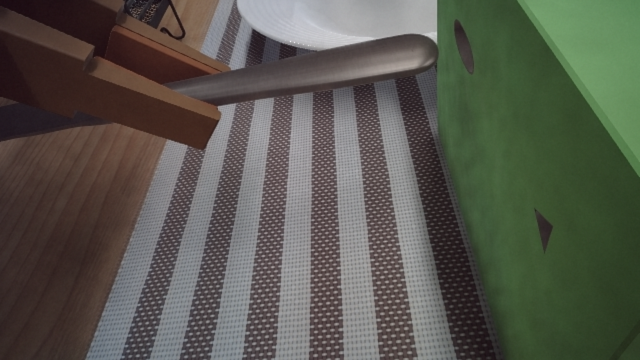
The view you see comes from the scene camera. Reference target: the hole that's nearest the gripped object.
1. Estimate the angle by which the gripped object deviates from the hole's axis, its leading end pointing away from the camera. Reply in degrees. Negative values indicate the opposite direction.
+1.0
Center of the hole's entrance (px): (463, 45)
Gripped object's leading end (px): (437, 48)
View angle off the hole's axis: 78.2°
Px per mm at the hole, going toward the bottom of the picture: 3.6
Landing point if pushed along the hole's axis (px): (463, 44)
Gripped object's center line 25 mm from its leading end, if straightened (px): (351, 64)
